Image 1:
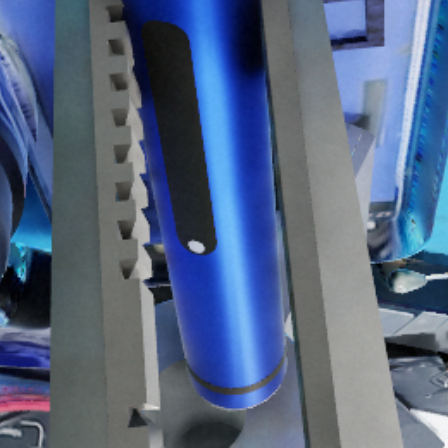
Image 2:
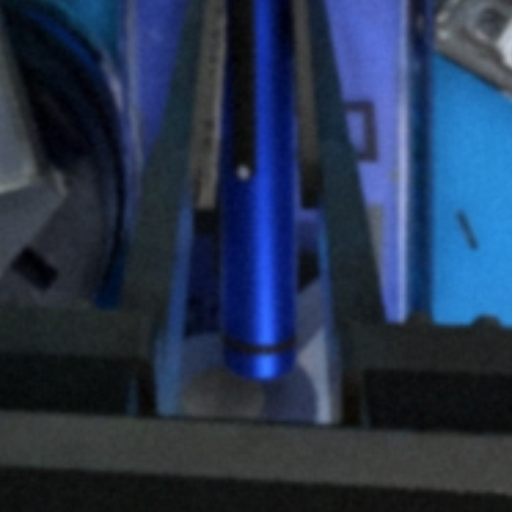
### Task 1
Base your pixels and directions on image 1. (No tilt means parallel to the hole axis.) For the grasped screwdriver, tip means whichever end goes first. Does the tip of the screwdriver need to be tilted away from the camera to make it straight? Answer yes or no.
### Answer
yes
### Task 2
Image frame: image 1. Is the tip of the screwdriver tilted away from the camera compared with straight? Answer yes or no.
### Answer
no
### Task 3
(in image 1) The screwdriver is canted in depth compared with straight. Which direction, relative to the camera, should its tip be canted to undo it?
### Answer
Away from the camera
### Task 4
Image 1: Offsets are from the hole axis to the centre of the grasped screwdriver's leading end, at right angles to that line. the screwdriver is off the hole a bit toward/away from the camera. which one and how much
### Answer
away, 3 mm
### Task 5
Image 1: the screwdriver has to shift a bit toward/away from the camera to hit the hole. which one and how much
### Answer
toward, 3 mm
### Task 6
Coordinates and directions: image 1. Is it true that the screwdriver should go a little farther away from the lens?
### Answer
No
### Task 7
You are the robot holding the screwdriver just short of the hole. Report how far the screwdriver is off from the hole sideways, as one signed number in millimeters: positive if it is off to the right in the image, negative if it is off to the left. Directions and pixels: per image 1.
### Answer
+8 mm
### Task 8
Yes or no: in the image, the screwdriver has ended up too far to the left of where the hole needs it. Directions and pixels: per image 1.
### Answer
No
